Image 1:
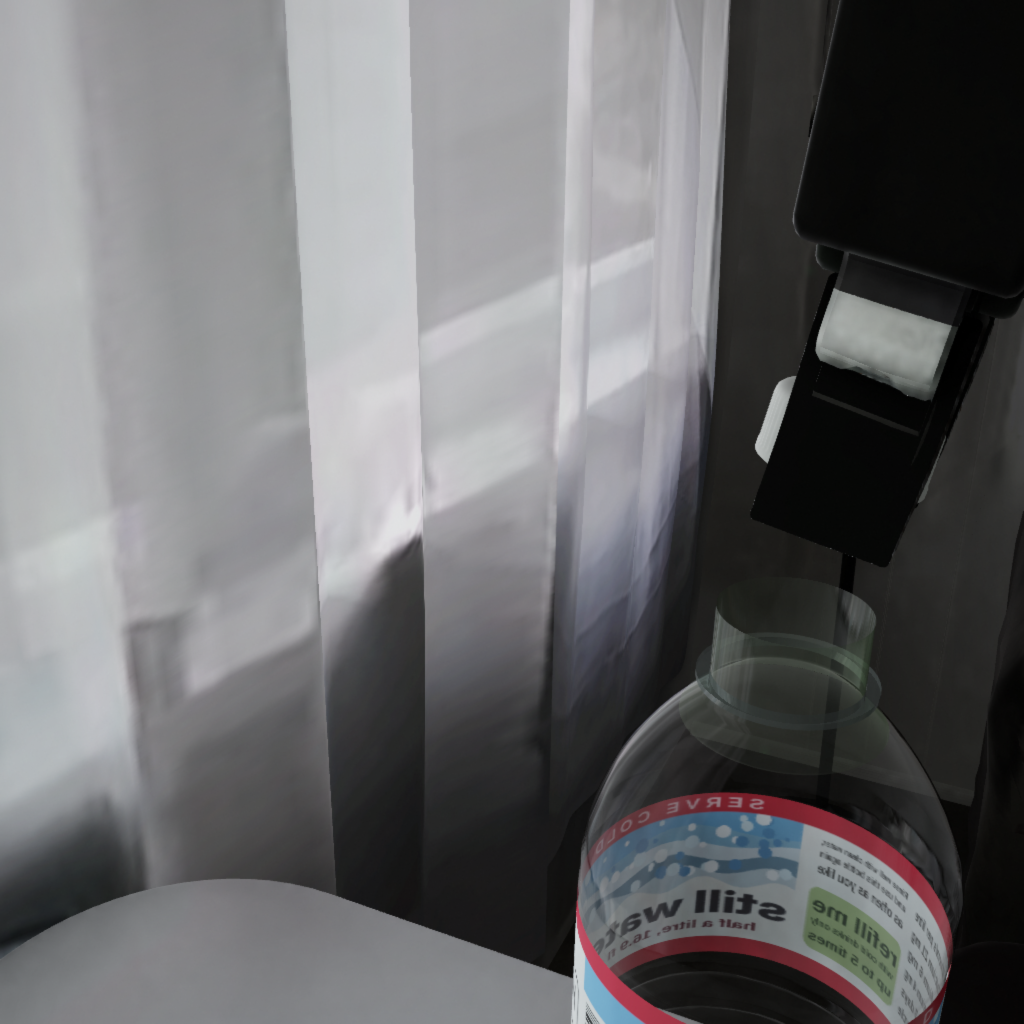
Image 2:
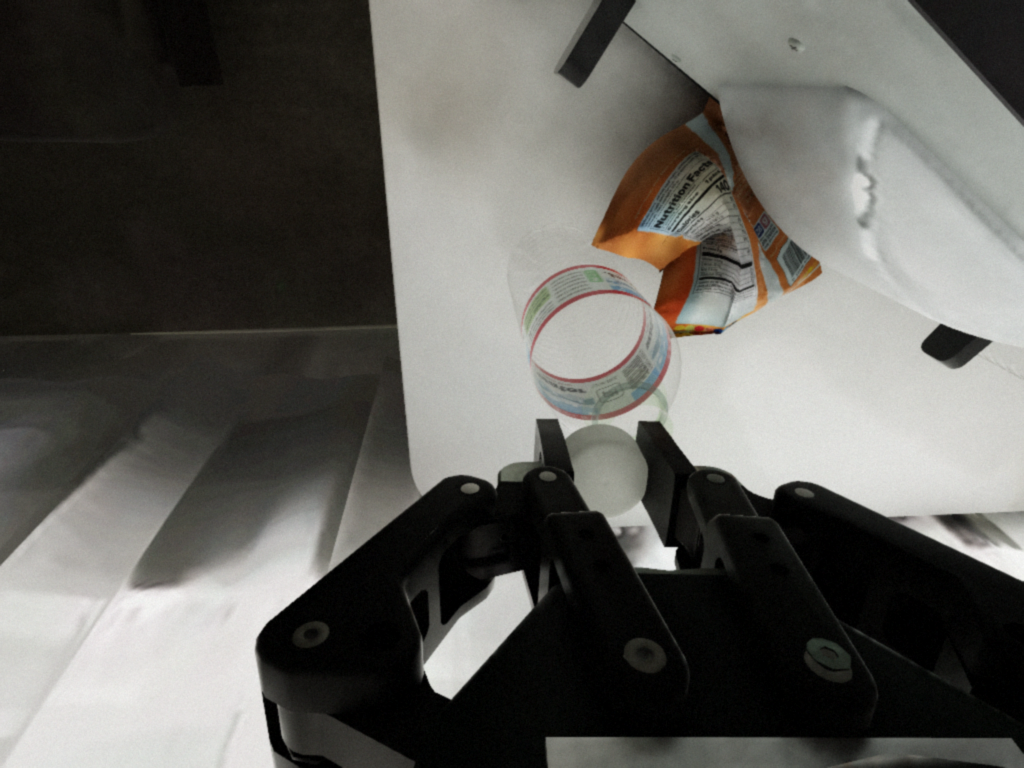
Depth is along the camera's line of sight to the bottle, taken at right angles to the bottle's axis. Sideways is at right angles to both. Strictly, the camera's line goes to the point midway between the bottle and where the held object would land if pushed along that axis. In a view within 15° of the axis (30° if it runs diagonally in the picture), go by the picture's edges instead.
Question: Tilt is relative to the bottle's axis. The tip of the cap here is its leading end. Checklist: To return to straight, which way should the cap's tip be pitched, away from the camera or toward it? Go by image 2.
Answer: The tip should be pitched 11.3° toward the camera.
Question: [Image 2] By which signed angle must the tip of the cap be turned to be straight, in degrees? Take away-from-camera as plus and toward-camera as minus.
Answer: -11.3°
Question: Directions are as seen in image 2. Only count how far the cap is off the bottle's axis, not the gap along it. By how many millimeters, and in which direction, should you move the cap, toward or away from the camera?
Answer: 9.3 mm away from the camera
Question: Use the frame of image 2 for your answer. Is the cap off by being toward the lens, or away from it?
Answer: Toward the lens, 9.3 mm.
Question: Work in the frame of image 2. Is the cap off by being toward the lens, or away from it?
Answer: Toward the lens, 9.3 mm.
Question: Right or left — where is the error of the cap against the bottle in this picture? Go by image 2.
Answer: Left
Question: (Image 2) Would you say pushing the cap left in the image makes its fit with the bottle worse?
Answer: Yes
